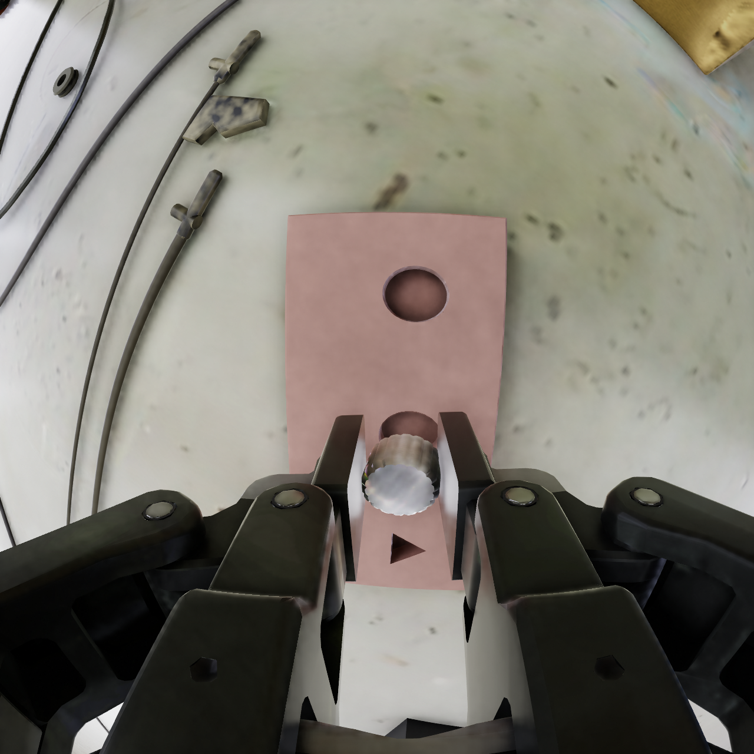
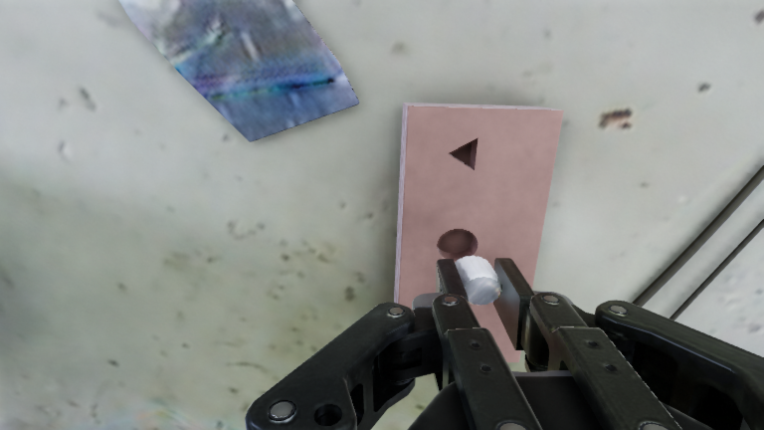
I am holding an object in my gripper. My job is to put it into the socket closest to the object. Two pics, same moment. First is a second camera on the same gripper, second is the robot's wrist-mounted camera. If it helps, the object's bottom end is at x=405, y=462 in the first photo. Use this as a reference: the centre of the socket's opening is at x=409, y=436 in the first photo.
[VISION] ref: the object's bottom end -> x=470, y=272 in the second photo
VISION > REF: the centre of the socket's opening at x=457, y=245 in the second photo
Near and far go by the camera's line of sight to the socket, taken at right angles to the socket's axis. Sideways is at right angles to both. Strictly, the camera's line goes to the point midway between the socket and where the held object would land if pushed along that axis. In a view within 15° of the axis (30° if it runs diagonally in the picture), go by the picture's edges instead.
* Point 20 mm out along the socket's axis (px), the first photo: x=407, y=461
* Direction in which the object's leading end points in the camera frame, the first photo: [0.13, -0.18, 0.97]
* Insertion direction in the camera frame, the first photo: [0.11, -0.18, 0.98]
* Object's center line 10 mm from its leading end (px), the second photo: x=477, y=283
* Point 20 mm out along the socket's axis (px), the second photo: x=467, y=263
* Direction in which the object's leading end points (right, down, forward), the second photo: [-0.05, -0.33, 0.94]
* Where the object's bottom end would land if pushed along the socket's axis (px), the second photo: x=458, y=248
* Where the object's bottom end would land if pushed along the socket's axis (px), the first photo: x=408, y=431
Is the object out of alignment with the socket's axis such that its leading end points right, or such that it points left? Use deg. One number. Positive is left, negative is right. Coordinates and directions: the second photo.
1
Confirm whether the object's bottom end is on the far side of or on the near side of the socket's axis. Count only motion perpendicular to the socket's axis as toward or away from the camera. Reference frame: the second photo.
Far side
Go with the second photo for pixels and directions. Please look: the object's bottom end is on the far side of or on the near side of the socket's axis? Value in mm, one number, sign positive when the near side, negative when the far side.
-2
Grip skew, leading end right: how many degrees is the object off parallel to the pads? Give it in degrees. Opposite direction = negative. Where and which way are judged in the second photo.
-4
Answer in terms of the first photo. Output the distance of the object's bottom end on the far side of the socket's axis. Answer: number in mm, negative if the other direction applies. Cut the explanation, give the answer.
-2
